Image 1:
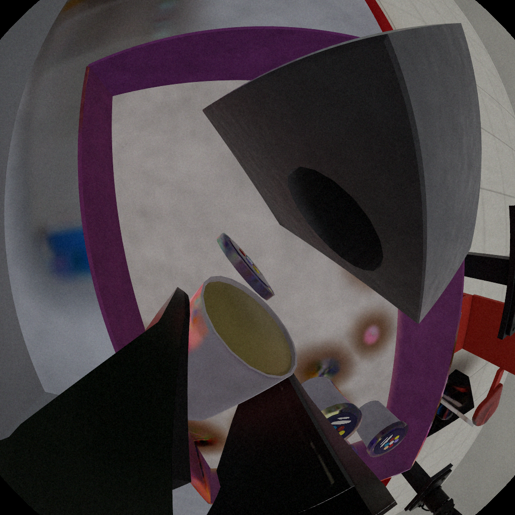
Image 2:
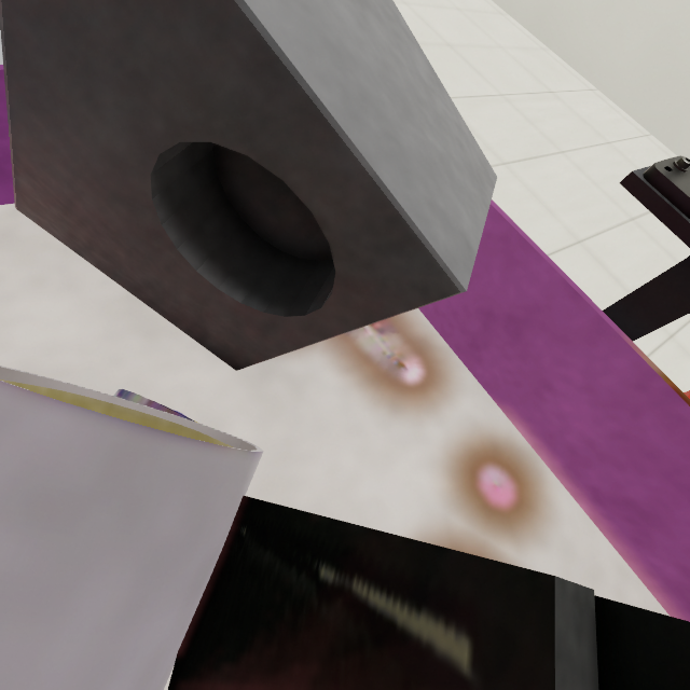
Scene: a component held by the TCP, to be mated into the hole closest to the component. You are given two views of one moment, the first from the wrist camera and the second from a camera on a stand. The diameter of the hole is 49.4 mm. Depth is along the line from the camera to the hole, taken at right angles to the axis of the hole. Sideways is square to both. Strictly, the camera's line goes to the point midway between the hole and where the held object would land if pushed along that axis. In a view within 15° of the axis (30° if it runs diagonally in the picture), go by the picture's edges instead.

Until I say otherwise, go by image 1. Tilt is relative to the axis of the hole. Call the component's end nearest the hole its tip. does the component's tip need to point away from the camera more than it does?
yes

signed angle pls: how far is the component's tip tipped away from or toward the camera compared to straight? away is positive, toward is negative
-17°

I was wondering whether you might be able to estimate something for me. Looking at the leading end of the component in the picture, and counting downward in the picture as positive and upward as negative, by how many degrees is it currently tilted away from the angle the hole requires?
-2°

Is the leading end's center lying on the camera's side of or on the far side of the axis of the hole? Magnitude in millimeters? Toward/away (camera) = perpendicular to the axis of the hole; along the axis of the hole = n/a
4.0 mm to the camera's side

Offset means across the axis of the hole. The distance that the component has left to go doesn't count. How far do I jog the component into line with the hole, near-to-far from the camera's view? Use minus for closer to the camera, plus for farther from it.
+4.0 mm
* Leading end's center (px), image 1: (253, 322)
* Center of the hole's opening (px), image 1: (331, 222)
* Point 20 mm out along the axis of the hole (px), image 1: (293, 256)
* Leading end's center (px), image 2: (135, 409)
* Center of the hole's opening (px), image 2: (243, 247)
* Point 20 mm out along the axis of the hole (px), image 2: (195, 303)
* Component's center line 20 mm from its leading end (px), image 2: (73, 538)
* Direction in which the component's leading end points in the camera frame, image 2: [0.30, -0.91, 0.27]
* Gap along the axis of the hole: 46.0 mm
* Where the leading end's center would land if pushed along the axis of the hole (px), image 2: (270, 241)
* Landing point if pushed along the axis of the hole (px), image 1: (350, 236)

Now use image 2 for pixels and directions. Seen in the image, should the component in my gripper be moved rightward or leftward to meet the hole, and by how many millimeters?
Leftward, 3.8 mm

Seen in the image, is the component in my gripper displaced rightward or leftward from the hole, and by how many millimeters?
Rightward, 3.8 mm
